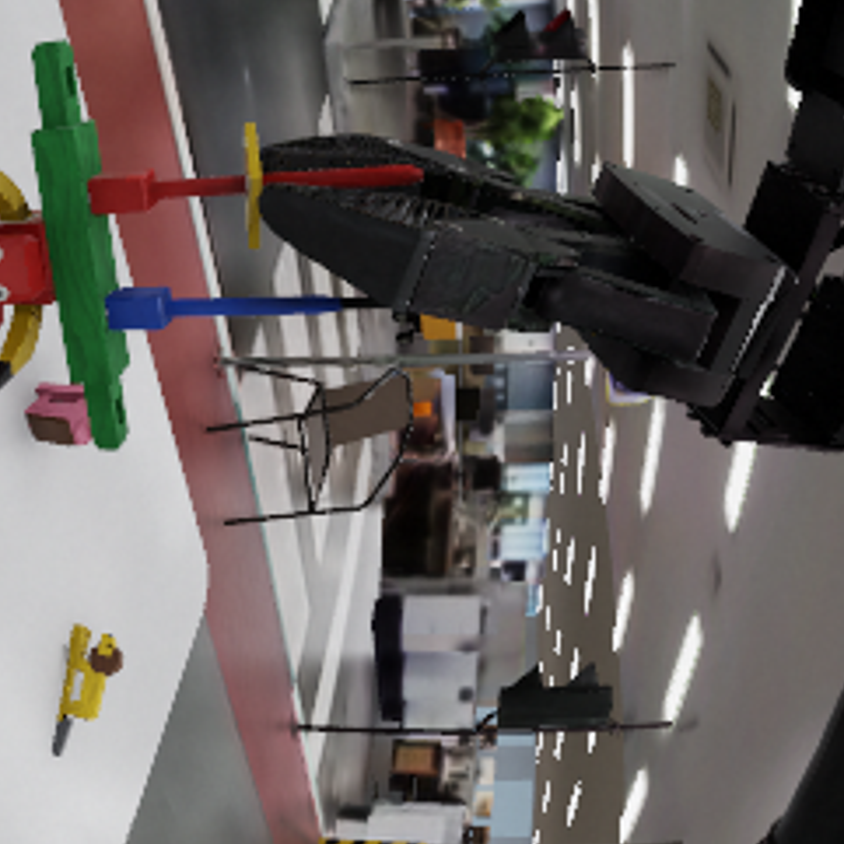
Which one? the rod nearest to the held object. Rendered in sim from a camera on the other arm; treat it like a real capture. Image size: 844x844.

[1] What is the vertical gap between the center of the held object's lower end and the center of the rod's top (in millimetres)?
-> 32 mm

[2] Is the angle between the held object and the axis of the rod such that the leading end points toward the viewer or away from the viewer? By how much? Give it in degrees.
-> toward, 18°

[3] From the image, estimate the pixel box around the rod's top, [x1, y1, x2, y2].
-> [142, 168, 160, 213]

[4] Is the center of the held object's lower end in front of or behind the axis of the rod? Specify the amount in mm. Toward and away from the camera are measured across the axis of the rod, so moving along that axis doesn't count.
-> Hard to tell from this view: probably between 7 mm in front and 7 mm behind. I'd look again from closer, or from another side.

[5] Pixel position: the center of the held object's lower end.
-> (246, 186)

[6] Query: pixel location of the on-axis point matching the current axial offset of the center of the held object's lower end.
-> (247, 184)

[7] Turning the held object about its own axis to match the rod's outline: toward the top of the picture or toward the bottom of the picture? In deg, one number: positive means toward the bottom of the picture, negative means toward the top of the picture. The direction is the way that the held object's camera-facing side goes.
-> -27

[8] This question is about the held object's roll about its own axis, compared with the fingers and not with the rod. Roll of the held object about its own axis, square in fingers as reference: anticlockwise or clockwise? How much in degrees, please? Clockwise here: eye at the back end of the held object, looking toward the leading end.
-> anticlockwise, 19°

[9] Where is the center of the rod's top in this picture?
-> (151, 190)
